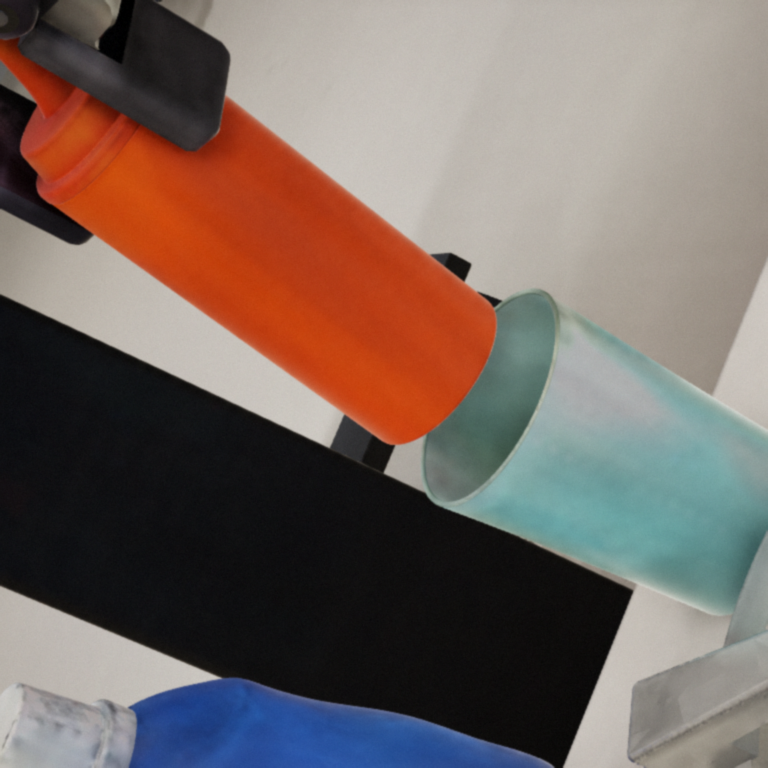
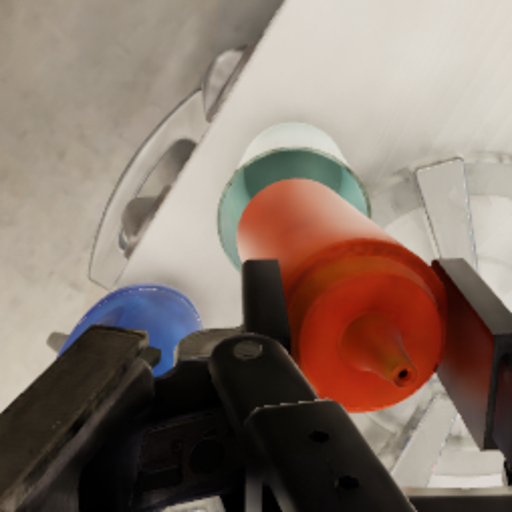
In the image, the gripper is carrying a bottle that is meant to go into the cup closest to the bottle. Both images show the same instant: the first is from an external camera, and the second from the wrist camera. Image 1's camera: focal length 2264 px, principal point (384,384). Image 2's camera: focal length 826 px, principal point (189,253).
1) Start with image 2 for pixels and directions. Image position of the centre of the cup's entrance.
(293,222)
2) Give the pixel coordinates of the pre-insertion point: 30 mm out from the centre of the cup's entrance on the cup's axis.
(294,254)
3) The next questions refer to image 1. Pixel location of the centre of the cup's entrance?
(487,396)
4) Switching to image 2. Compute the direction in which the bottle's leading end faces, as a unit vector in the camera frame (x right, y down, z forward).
[-0.03, -0.23, 0.97]
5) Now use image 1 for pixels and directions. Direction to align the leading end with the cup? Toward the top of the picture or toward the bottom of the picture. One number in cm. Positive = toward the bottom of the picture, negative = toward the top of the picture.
-0.03
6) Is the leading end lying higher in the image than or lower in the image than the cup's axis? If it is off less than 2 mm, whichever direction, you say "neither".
neither
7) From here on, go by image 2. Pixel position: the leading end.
(294,236)
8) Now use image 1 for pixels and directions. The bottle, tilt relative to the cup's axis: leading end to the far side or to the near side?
far side
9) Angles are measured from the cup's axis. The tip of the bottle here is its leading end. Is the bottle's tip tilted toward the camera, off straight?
No.
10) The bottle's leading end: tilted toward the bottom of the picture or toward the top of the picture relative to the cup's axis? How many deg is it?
down, 9°
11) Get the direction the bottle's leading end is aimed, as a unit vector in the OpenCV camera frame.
[0.73, 0.54, 0.41]
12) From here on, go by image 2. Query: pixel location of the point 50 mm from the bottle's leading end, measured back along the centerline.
(327,281)
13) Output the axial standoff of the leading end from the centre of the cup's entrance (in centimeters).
1.18 cm
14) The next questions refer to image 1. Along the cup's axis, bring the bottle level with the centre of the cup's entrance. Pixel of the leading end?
(487,397)
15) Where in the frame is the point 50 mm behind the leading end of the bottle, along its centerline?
(241,225)
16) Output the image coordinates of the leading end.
(437,372)
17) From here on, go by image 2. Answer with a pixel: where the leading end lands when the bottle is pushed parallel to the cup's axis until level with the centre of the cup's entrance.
(294,224)
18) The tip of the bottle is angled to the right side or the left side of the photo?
It is angled to the left side.
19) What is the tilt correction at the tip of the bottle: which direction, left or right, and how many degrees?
Right, 8°
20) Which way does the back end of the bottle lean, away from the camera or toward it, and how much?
Toward the camera, 5 degrees.
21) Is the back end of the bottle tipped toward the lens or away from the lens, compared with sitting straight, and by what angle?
Toward the lens, 5°
